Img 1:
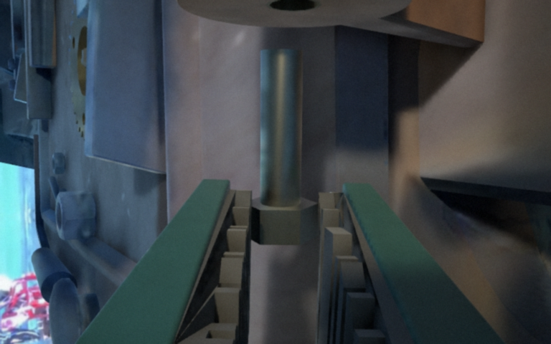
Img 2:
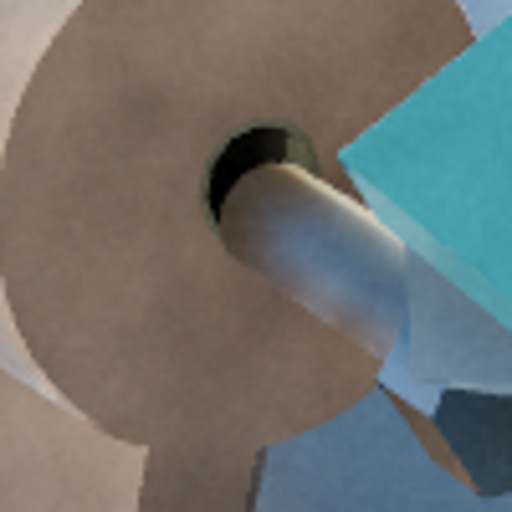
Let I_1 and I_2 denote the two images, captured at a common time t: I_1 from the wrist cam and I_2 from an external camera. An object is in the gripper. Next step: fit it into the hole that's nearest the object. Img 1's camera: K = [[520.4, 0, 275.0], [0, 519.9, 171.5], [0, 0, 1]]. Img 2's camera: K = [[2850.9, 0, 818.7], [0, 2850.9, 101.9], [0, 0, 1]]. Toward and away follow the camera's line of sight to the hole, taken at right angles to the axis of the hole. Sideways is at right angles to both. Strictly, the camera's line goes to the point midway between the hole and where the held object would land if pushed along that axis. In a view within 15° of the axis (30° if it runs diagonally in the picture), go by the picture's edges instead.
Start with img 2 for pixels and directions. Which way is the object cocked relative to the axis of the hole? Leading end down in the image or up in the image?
up
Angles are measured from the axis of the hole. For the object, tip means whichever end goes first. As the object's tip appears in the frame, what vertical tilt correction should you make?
Tip tilted down
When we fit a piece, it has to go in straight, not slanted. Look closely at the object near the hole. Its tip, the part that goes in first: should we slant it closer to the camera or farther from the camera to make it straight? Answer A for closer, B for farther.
A
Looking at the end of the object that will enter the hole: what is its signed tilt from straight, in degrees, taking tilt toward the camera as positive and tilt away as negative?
-2°
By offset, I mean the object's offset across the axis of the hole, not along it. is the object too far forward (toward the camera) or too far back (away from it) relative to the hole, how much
too far forward, 2.4 mm
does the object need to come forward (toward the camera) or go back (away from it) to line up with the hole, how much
back, 2.4 mm
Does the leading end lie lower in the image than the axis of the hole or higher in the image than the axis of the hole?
lower
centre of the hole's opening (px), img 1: (293,5)
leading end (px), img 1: (281,50)
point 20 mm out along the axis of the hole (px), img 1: (293,151)
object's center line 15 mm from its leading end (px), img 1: (280,155)
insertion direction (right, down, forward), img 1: [0.00, -1.00, -0.08]
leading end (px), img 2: (270,215)
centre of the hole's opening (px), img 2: (260,183)
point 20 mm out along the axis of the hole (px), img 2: (465,281)
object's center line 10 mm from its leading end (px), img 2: (360,274)
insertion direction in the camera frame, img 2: [-0.65, -0.23, 0.72]
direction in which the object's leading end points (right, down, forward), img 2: [-0.60, -0.27, 0.75]
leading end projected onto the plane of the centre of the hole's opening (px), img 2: (215,189)
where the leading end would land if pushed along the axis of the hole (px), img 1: (281,8)
